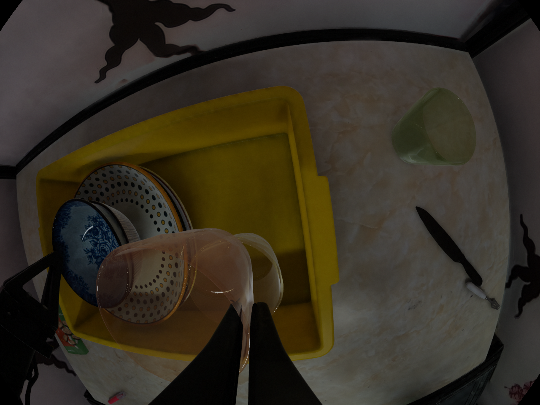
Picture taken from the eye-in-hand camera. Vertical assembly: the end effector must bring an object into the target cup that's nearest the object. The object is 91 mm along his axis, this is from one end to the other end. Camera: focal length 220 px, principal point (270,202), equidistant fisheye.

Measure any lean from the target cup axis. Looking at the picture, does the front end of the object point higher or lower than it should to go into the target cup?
higher
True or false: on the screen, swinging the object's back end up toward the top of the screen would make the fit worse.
False
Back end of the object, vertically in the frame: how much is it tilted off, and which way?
3°, down
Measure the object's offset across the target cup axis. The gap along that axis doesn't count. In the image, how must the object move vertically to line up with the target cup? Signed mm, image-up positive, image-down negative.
-20.4 mm
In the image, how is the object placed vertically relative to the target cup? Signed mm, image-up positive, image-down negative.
+20.4 mm
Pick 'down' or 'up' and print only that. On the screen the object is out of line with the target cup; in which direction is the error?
up
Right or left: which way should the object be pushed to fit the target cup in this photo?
It should be pushed to the right.
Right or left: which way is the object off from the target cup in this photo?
It's off to the left.
